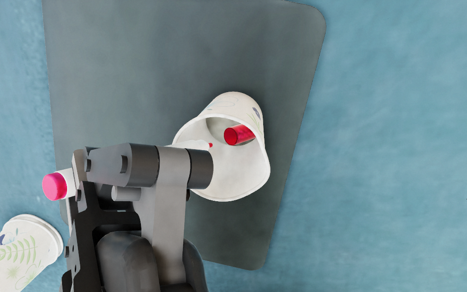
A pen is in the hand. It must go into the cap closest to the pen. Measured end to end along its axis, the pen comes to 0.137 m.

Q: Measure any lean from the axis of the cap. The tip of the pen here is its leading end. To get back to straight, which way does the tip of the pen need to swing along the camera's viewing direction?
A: Toward the camera
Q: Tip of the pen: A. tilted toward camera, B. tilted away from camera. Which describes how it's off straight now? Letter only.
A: B
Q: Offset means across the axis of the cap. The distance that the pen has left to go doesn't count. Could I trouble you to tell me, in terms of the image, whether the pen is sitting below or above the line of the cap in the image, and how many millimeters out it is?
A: Below, 1.6 mm
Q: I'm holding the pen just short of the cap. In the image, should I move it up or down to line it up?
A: up
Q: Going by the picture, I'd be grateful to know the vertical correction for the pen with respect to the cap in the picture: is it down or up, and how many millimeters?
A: Up, 1.6 mm
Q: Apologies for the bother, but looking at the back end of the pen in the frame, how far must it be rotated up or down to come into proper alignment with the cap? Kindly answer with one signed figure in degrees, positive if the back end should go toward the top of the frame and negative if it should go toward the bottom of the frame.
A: -2°
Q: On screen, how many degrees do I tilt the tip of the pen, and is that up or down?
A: 2°, up
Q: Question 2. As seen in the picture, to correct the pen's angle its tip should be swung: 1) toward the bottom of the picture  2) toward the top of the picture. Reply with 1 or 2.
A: 2
